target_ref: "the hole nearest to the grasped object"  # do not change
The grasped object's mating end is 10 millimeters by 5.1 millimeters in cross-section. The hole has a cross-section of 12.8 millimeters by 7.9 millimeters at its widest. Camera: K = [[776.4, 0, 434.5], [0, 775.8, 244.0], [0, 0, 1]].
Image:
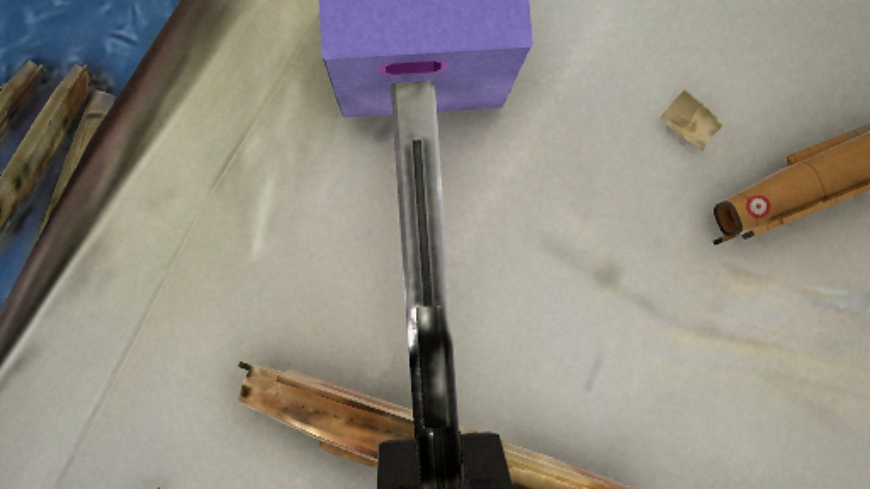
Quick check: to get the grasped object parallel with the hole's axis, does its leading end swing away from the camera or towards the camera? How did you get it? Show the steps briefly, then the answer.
If it were straight, the grasped object would be seen about 74° from end-on
It's seen about 76° from end-on
Its tail end leans 76 - 74 = 2° away from the camera, so its leading end points towards the camera
Answer: away

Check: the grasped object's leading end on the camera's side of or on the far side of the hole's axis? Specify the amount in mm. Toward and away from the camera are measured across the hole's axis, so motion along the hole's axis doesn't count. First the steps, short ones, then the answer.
Leading end at (412, 84), hole at (413, 67)
Gap along the axis ≈ 4.4 mm
Pushed straight in, it lands at (411, 65)
Its miss has a component of 2.7 px towards the camera
Scale that way ≈ 1.35 px/mm
Offset = 2.7 / 1.35 = 2.0 mm
Answer: camera's side, 2.0 mm

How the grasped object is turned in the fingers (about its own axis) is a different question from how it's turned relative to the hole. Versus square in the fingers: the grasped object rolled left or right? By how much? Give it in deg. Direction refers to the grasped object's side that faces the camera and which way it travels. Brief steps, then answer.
Across its leading end, its midline runs from (390, 85) to (434, 83)
Square in the fingers, that would run from (390, 85) to (434, 83)
So it's rolled about 0°
Answer: 0 degrees
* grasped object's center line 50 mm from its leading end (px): (427, 304)
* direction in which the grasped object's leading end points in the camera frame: [-0.07, -1.00, 0.03]
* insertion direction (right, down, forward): [-0.07, -0.99, 0.08]
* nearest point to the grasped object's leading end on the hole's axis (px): (414, 86)
